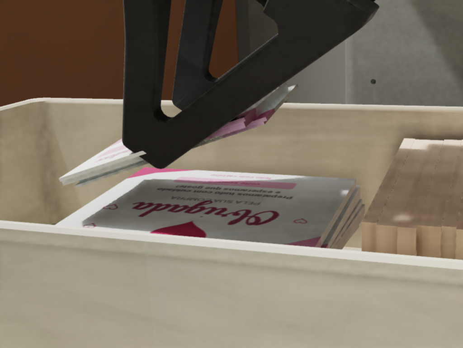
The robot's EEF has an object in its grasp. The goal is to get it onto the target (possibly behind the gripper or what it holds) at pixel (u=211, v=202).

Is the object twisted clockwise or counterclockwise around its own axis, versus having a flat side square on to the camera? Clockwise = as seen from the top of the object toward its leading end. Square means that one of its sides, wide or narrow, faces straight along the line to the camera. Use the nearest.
clockwise

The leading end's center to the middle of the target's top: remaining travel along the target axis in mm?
21.8 mm

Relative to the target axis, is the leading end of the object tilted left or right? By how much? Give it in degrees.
right, 18°

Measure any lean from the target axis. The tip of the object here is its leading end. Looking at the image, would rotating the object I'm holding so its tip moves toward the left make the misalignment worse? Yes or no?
No

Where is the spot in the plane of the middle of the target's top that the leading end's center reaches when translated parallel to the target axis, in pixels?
(196, 200)

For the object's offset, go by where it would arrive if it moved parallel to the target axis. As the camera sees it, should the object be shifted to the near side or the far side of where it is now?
the near side

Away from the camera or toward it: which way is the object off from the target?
away

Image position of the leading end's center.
(191, 136)

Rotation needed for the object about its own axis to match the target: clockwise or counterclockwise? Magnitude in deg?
0°

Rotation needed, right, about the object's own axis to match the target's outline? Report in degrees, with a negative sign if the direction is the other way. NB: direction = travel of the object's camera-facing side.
0

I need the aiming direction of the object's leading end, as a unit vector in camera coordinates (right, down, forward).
[0.37, 0.91, 0.20]

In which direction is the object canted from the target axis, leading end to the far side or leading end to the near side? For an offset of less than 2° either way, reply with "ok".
near side

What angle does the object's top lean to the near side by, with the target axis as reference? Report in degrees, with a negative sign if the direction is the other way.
-6
